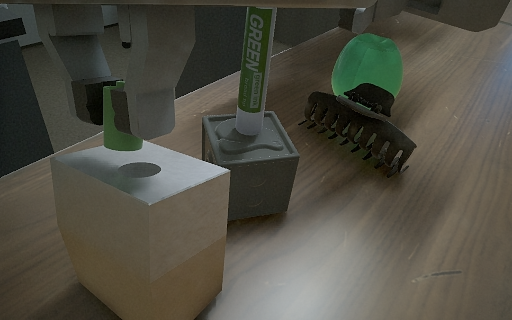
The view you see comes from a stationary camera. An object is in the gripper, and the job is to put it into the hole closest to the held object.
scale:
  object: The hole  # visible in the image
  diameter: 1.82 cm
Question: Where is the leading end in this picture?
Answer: (123, 146)
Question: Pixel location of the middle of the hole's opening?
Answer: (139, 169)
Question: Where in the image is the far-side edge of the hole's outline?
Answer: (139, 162)
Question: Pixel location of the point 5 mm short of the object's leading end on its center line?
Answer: (123, 135)
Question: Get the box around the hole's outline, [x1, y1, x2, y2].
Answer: [117, 162, 161, 177]
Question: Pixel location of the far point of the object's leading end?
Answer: (123, 141)
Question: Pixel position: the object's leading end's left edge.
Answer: (103, 145)
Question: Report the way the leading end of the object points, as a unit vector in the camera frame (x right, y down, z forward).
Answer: [-0.14, 0.95, 0.26]
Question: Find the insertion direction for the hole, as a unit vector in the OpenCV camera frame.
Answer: [-0.08, 0.94, 0.34]
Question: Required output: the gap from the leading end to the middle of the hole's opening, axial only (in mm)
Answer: 11 mm
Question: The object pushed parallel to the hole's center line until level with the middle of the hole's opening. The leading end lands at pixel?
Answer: (124, 169)
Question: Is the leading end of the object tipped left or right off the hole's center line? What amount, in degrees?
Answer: Left, 5 degrees
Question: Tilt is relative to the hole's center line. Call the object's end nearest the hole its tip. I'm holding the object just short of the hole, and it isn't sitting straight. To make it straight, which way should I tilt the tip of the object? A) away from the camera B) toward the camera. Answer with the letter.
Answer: A
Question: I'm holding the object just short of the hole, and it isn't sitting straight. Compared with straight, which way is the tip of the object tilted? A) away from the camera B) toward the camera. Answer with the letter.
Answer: B
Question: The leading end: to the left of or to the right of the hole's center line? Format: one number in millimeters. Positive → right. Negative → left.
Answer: -6
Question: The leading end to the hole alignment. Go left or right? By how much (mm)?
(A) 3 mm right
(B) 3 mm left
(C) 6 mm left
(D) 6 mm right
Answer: D
